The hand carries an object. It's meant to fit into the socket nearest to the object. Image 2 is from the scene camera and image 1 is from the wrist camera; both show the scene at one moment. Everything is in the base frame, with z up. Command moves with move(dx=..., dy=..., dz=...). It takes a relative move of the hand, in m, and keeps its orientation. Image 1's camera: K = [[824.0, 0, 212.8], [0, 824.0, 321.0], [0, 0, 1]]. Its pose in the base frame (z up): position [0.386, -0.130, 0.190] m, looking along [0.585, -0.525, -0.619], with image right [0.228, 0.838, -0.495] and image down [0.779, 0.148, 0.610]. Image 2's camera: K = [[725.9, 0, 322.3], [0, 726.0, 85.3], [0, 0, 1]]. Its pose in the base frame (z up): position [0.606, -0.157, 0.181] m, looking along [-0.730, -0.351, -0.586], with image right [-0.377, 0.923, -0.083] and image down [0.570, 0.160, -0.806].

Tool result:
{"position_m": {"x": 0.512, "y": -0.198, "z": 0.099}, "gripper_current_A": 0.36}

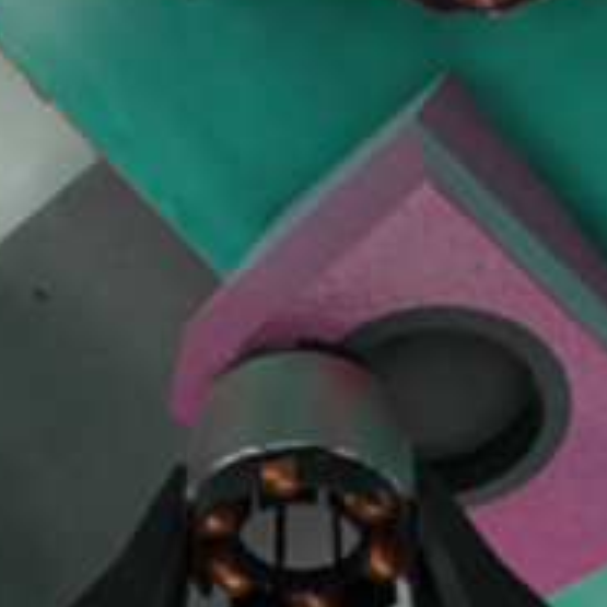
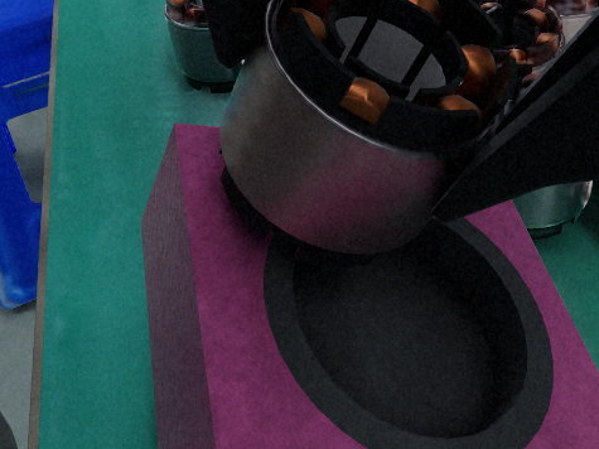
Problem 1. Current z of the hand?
0.099
